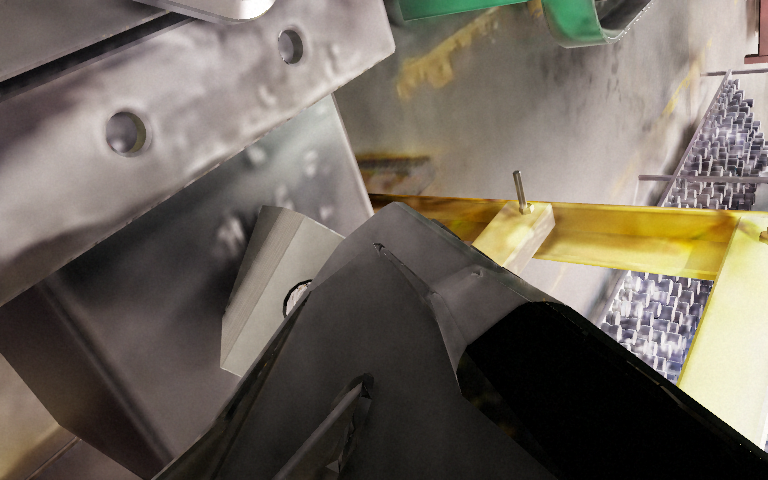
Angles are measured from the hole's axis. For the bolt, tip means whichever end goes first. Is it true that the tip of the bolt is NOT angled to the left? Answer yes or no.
no

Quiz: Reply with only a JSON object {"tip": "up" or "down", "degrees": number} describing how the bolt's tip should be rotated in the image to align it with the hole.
{"tip": "up", "degrees": 11}
